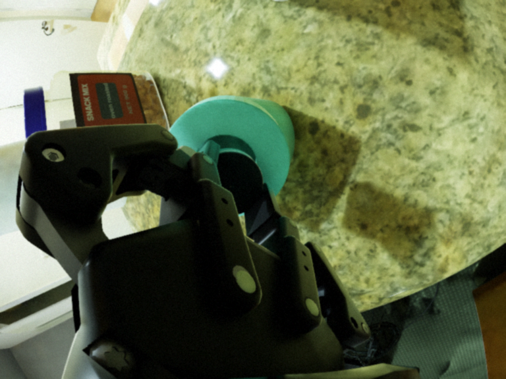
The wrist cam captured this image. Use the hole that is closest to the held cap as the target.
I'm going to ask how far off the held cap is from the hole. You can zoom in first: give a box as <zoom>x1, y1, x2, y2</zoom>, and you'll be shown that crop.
<zoom>150, 110, 290, 250</zoom>
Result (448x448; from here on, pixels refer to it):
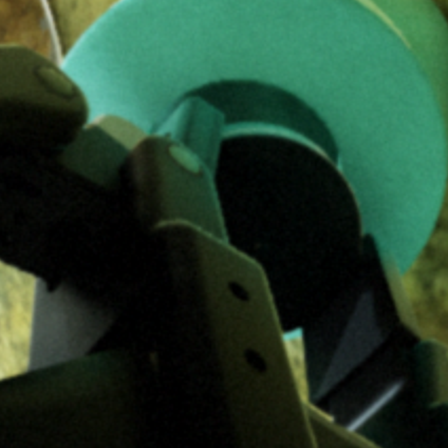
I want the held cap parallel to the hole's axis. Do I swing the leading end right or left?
right
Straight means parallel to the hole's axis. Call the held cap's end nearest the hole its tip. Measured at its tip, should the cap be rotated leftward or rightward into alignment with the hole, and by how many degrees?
Rightward, 7°
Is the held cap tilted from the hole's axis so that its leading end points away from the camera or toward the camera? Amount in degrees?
11° away
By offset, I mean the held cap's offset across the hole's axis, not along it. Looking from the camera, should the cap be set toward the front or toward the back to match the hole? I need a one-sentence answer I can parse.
It should be set toward the front.
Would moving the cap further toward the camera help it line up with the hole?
Yes
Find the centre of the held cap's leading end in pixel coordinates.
[249, 220]
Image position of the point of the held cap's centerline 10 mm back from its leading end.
[254, 237]
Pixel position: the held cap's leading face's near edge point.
[259, 122]
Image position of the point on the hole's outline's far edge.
[230, 263]
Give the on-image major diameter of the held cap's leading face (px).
200
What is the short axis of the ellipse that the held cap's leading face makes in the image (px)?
188
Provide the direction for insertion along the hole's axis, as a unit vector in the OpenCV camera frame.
[-0.05, -0.50, 0.86]
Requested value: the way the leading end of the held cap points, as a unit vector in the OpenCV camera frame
[-0.20, -0.35, 0.92]
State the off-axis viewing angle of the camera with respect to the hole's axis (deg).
24
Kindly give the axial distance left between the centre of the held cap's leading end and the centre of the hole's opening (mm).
7.3
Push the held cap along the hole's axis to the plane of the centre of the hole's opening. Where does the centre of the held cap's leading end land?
[251, 204]
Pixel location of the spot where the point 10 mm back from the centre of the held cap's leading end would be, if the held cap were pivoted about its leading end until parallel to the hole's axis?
[247, 245]
